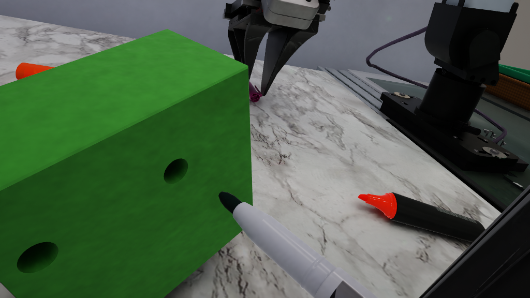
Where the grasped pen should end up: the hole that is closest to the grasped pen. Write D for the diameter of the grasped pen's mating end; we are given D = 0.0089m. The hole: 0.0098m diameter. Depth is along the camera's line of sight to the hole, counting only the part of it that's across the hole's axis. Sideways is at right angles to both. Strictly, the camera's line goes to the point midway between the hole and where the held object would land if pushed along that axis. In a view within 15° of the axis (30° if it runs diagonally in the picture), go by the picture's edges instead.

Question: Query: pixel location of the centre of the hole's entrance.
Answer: (176, 171)
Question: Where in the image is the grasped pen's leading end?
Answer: (219, 193)
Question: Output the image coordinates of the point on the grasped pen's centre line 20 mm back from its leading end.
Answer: (267, 233)
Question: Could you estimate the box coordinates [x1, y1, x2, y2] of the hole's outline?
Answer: [163, 158, 187, 183]
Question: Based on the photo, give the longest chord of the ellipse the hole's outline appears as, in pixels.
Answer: 29
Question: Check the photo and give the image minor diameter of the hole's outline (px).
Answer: 19
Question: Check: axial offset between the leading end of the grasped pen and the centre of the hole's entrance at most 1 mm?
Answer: no
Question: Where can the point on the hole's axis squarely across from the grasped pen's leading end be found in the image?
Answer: (217, 203)
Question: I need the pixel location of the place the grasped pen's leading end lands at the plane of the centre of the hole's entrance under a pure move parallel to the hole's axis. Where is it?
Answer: (178, 160)
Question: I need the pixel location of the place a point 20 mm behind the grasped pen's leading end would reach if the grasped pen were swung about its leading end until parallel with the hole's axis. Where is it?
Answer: (268, 230)
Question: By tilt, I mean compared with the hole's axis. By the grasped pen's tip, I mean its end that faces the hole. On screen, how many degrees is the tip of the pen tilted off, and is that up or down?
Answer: 2°, up
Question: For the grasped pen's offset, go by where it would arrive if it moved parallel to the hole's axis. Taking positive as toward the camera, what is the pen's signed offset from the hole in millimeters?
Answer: +2.6 mm
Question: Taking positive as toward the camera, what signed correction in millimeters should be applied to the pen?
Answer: -2.6 mm
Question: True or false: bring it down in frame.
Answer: True
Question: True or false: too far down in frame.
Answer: False
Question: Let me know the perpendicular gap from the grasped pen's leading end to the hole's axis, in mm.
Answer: 4.0
